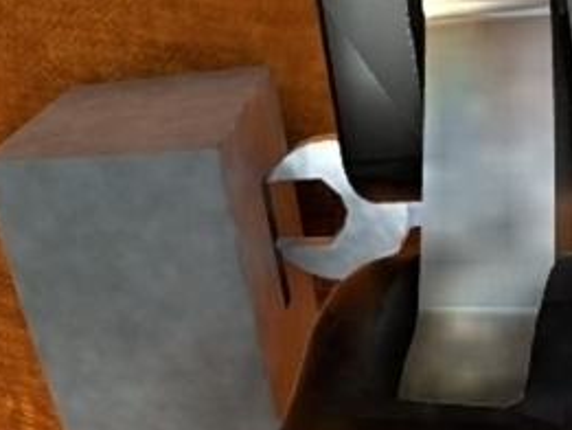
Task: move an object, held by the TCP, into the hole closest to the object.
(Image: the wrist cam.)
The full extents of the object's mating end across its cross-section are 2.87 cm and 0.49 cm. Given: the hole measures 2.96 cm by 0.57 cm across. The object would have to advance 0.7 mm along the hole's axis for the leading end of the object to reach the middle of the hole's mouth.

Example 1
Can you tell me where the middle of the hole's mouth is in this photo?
(276, 244)
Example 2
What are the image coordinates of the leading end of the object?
(272, 213)
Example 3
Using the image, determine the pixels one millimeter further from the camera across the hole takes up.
1.2
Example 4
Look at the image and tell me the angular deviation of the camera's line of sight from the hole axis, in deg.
75.8
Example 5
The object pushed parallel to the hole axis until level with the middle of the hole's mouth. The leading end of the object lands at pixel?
(268, 214)
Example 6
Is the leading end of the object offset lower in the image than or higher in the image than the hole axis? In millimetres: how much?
6.1 mm higher
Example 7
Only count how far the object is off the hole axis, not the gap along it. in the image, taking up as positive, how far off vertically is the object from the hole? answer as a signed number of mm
+6.1 mm
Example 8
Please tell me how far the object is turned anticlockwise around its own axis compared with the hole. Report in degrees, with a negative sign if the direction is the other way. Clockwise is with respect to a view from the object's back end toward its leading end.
-8.8
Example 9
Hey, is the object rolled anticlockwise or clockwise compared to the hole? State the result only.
Clockwise
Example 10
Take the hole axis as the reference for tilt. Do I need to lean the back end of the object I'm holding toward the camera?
No.
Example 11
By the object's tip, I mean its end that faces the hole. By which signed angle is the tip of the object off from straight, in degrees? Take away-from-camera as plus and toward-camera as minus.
+5.4°
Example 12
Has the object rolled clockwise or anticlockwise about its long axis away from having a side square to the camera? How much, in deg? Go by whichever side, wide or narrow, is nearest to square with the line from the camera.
16.6° anticlockwise
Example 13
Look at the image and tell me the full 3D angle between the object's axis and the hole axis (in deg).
5.4
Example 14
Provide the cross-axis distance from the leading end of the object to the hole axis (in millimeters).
7.6
